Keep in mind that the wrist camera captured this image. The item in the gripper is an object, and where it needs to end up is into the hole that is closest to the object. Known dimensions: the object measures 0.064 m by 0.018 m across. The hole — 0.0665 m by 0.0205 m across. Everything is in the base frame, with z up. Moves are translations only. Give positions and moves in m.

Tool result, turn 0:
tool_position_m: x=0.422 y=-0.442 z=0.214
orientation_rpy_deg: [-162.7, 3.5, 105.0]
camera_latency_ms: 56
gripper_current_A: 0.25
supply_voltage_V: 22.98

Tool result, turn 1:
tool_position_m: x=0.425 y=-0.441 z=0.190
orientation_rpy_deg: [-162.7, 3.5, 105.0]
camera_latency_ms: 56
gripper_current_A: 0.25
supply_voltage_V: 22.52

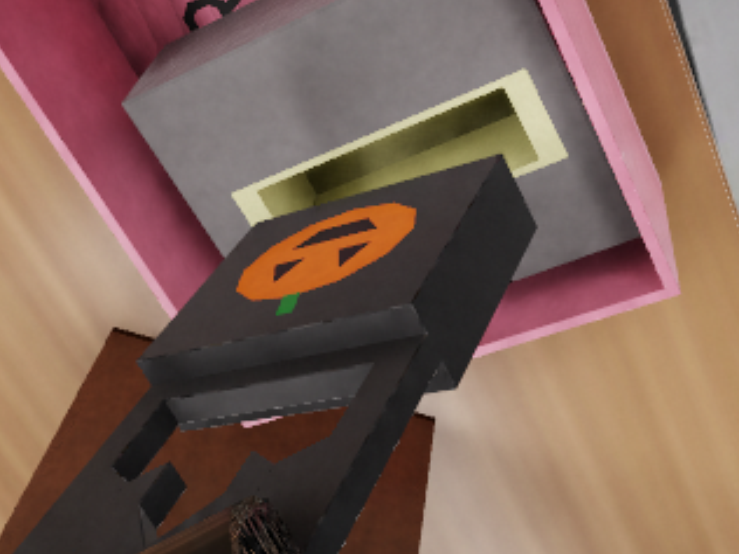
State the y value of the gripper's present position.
-0.441 m
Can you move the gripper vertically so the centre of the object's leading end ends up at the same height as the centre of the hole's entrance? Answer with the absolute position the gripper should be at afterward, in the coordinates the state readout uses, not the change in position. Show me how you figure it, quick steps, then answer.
Now at x=0.425 y=-0.441 z=0.190
Move by x=0.000 y=0.000 z=-0.030
x: 0.425 + 0.000 = 0.425
y: -0.441 + 0.000 = -0.441
z: 0.190 - 0.030 = 0.160
Answer: x=0.425 y=-0.441 z=0.160
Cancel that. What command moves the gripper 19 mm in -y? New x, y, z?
x=0.425 y=-0.460 z=0.190
